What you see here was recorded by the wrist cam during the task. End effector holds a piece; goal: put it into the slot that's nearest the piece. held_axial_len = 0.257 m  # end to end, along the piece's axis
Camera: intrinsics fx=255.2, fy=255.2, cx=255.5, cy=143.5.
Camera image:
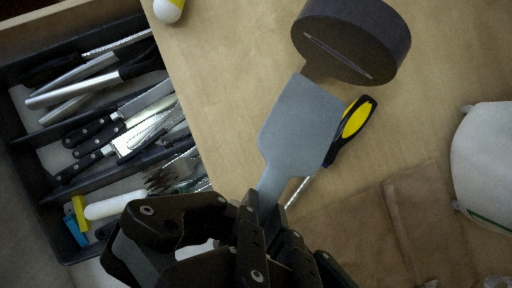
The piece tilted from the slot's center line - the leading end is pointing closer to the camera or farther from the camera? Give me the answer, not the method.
Farther
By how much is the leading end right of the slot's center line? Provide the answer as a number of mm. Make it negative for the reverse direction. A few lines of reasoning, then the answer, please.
Leading end at (321,87), slot at (338,56)
Gap along the axis ≈ 30.9 mm
Pushed straight in, it lands at (339,56)
Its miss has a component of 0.4 px right
Scale that way ≈ 1.19 px/mm
Offset = 0.4 / 1.19 = 0.3 mm
Answer: 0.3
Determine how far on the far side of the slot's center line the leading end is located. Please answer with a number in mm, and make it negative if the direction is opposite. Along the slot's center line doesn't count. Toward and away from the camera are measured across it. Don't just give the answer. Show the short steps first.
Leading end at (321,87), slot at (338,56)
Gap along the axis ≈ 30.9 mm
Pushed straight in, it lands at (339,56)
Its miss has a component of 0.2 px closer to the camera
Scale that way ≈ 0.58 px/mm
Offset = 0.2 / 0.58 = 0.3 mm
Answer: -0.3
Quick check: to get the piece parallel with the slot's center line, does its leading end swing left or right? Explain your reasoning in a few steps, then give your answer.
Leading end at (321,87)
50 mm back along its center line: (296,138)
If it were straight, that would be at (292,139)
The difference has a component of 2.9 px right
At about 1.23 px/mm, that's 2.9 / 1.23 = 2.4 mm
Its tail end leans asin(2.4 / 50) = 3° that way, so its leading end points left
Answer: Right
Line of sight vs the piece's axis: 60°
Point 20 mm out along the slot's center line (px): (327,76)
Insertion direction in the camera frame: [0.50, -0.87, 0.04]
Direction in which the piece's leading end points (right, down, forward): [0.46, -0.86, 0.22]
